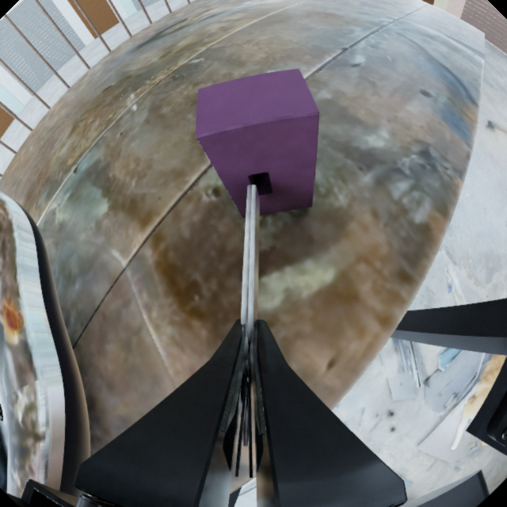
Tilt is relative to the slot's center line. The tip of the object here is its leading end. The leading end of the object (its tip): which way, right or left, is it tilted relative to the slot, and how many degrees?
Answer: Right, 8°
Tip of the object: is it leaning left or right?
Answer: Right.
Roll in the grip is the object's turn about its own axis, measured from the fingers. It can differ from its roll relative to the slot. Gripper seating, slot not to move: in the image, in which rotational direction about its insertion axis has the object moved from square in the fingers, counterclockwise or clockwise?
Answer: Counterclockwise
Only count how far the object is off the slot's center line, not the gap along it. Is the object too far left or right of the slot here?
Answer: left
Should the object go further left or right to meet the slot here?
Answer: right
